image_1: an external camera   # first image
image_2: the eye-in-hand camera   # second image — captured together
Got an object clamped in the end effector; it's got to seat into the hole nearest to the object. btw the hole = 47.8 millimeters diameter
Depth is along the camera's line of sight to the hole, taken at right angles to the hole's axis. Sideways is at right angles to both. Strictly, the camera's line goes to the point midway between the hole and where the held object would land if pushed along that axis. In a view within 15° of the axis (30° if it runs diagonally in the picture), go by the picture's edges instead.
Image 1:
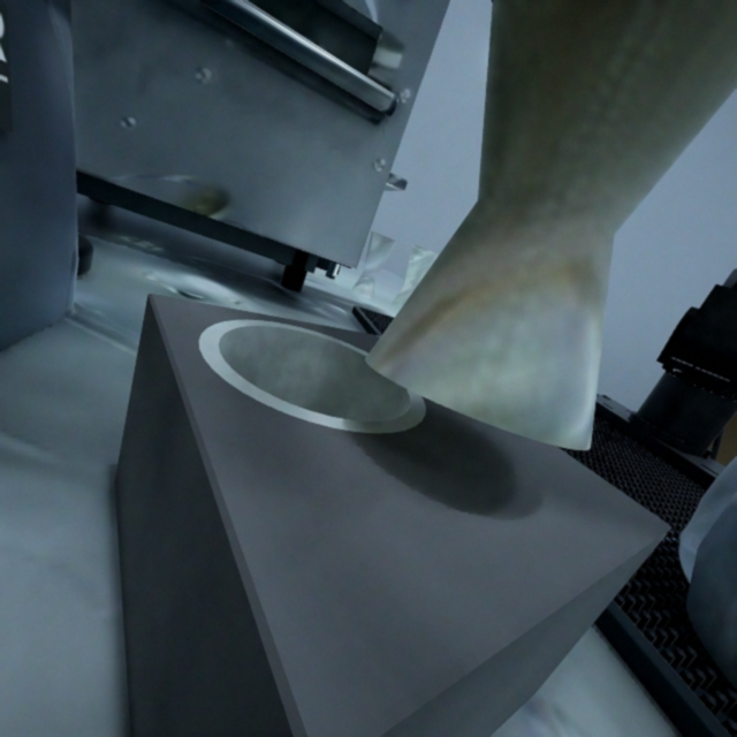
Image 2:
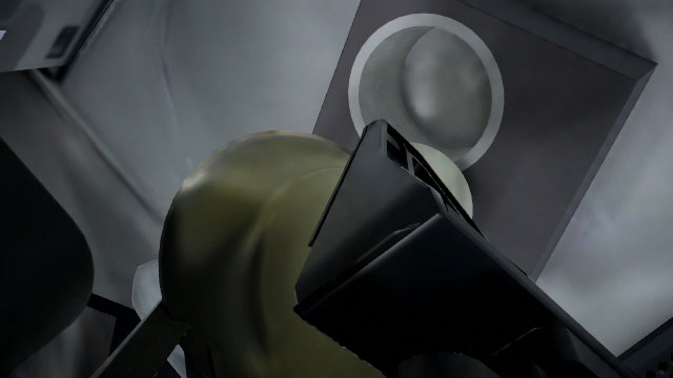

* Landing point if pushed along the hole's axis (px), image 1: (444, 444)
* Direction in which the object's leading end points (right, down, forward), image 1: [-0.33, 0.93, 0.15]
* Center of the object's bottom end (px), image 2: (407, 207)
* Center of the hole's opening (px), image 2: (422, 98)
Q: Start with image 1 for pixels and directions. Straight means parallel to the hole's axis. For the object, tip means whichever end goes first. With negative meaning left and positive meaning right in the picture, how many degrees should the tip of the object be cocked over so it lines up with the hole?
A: -3°
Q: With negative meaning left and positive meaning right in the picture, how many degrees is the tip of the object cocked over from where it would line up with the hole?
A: 3°
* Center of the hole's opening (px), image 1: (320, 366)
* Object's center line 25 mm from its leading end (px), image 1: (519, 273)
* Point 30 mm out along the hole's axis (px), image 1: (363, 246)
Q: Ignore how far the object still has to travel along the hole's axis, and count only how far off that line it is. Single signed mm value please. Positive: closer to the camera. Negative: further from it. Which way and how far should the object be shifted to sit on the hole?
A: -13
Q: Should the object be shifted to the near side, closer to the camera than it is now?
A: No
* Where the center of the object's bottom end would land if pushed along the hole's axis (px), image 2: (420, 198)
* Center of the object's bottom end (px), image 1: (470, 395)
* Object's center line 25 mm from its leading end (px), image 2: (385, 220)
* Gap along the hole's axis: 12 mm
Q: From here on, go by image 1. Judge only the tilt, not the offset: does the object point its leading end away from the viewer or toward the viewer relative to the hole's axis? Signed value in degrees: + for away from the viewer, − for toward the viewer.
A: -9
